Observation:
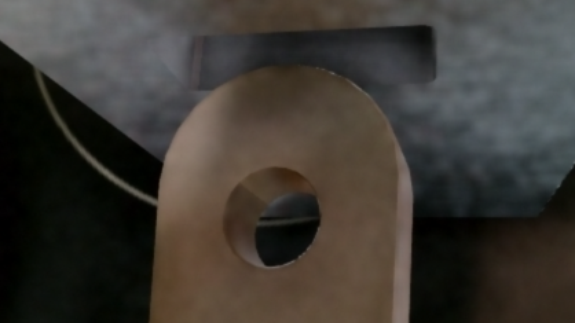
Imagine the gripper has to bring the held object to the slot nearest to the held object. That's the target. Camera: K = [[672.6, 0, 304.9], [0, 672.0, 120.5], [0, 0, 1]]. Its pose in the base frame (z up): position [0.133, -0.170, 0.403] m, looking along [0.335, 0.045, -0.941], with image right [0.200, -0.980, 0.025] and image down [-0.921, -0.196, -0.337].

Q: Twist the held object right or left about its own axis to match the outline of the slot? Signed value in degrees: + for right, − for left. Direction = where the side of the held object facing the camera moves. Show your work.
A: Across its leading end, its midline runs from x=235, y=85 to x=352, y=76
Matched to the slot, that would run from x=233, y=83 to x=353, y=78
So it's rolled about 5° left
Final answer: 5
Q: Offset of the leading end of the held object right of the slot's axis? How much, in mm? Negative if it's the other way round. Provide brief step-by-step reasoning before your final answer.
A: Leading end at x=292, y=81, slot at x=297, y=62
Gap along the axis ≈ 0.6 mm
Pushed straight in, it lands at x=292, y=74
Its miss has a component of 3.7 px left
Scale that way ≈ 11.78 px/mm
Offset = 3.7 / 11.78 = 0.3 mm
Final answer: -0.3
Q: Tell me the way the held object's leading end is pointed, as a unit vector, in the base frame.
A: [0.99, 0.16, -0.02]
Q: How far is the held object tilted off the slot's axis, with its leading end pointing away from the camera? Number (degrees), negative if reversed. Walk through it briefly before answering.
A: Leading end at x=292, y=81
10 mm back along its center line: x=286, y=193
If it were straight, that would be at x=286, y=194
The difference has a component of 0.5 px towards the camera
At about 2.88 px/mm, that's 0.5 / 2.88 = 0.2 mm
Its tail end leans asin(0.2 / 10) = 1° that way, so its leading end points away from the camera
Final answer: 1
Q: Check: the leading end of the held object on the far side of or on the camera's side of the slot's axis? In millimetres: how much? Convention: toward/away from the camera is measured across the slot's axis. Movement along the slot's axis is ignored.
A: far side, 2.6 mm
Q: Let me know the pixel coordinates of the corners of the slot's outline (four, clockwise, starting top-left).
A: x=142, y=38, x=436, y=24, x=436, y=83, x=188, y=91
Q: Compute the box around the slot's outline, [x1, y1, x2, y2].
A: [142, 24, 436, 91]
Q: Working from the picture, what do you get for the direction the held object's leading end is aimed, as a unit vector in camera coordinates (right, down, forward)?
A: [0.04, -0.93, 0.35]
